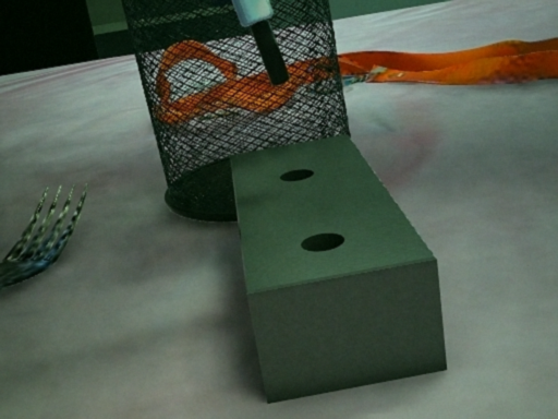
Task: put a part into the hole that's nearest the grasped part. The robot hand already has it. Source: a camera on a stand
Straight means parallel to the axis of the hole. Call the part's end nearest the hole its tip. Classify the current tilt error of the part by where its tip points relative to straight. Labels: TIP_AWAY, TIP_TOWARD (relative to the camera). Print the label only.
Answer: TIP_TOWARD

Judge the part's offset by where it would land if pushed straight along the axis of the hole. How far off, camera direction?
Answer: 2.5 mm too close to the camera.

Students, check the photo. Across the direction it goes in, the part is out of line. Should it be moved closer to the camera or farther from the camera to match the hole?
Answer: Farther

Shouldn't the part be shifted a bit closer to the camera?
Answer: No

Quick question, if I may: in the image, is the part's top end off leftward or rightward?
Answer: It is off 12.0° leftward.

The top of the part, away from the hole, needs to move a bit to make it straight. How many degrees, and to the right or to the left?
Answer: 12.0° to the right
